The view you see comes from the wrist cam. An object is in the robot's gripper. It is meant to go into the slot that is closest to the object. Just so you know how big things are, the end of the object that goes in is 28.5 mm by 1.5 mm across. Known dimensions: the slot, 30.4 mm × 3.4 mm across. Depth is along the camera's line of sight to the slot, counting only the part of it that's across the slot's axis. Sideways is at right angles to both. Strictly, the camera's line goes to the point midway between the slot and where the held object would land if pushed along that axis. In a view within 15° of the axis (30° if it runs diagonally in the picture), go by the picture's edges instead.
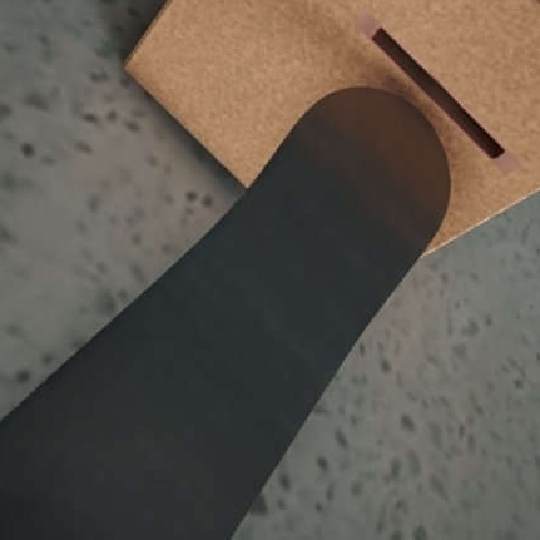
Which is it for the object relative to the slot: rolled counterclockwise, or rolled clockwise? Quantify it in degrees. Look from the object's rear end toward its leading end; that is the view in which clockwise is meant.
0°
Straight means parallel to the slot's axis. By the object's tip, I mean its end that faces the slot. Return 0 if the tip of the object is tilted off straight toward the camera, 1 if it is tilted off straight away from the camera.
0
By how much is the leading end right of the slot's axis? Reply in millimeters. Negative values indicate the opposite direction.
-1
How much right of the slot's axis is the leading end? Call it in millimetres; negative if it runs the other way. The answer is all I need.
-1
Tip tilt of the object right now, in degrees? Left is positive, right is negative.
-2°
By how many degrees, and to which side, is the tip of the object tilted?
2° to the right
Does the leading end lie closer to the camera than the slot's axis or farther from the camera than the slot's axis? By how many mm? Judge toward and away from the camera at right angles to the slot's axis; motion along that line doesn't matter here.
farther, 3 mm
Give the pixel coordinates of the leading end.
(419, 112)
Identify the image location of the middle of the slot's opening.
(437, 93)
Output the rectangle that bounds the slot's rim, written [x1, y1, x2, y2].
[369, 25, 507, 160]
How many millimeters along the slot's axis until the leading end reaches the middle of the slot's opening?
3 mm
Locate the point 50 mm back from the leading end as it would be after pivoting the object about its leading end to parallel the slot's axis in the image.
(278, 311)
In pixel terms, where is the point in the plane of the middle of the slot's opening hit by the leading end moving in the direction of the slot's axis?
(426, 103)
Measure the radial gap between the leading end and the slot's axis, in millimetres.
3 mm
